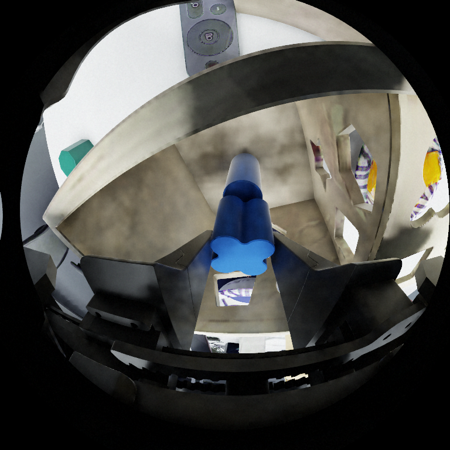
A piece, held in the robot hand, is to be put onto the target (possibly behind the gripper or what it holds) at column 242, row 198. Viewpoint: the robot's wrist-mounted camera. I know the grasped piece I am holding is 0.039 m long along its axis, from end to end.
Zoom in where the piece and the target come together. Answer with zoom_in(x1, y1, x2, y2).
zoom_in(170, 120, 300, 250)
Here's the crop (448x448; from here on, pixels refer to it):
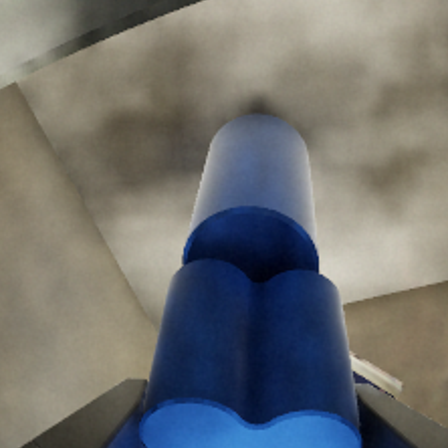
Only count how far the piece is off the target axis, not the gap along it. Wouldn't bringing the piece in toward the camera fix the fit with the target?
Yes
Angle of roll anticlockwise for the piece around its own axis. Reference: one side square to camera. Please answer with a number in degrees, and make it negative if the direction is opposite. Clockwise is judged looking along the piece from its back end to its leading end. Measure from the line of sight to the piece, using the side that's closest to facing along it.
-6
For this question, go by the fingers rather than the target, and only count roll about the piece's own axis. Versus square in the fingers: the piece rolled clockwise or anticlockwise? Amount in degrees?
Clockwise, 3°
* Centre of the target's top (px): (250, 269)
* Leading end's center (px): (249, 332)
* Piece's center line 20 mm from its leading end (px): (247, 398)
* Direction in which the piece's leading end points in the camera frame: [0.10, -0.68, 0.73]
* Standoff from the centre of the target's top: 0.0035 m
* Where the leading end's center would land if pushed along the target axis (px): (250, 322)
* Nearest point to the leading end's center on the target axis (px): (249, 279)
